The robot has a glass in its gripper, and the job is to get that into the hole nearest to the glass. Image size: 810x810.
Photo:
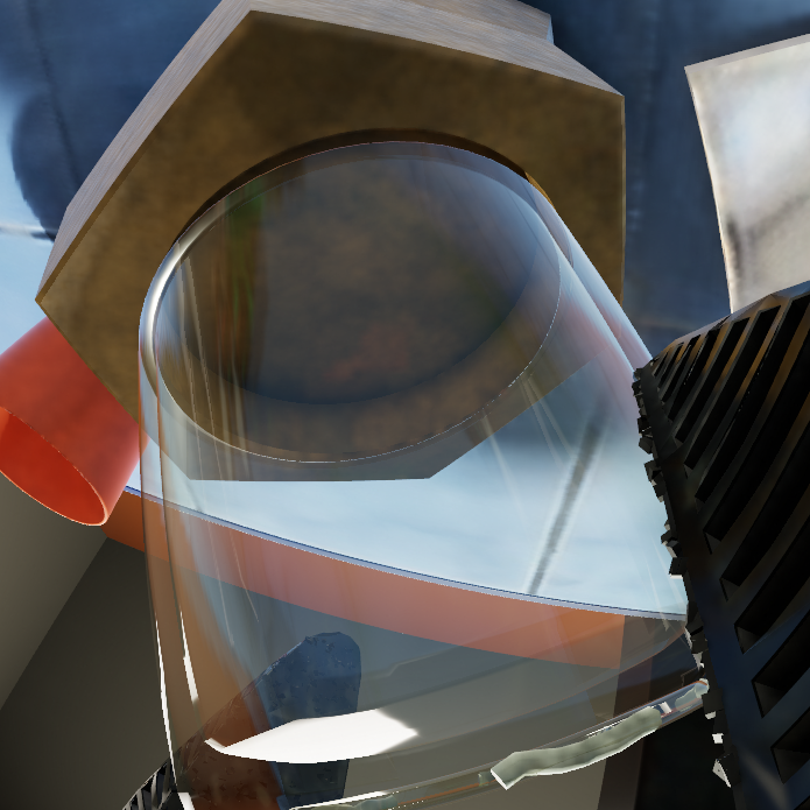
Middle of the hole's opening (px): (370, 326)
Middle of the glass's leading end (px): (368, 342)
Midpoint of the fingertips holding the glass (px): (453, 462)
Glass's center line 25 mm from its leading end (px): (407, 469)
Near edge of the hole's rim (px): (318, 138)
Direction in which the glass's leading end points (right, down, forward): [-0.21, -0.64, 0.74]
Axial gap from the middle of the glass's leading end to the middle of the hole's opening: 8.6 mm
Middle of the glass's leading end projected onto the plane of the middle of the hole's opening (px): (358, 308)
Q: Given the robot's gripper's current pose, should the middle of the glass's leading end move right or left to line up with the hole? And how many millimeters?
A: 1.2 mm right
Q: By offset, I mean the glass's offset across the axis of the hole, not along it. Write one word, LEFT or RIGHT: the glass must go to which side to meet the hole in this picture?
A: RIGHT
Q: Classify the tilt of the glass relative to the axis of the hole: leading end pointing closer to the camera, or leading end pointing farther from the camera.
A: Closer
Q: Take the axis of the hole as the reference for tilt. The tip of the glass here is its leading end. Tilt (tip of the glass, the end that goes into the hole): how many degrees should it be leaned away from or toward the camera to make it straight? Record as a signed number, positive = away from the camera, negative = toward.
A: 2°
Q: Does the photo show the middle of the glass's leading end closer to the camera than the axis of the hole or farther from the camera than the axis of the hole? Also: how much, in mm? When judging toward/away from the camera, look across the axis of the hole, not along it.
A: 5.1 mm closer
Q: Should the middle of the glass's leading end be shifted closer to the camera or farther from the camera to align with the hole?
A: Farther
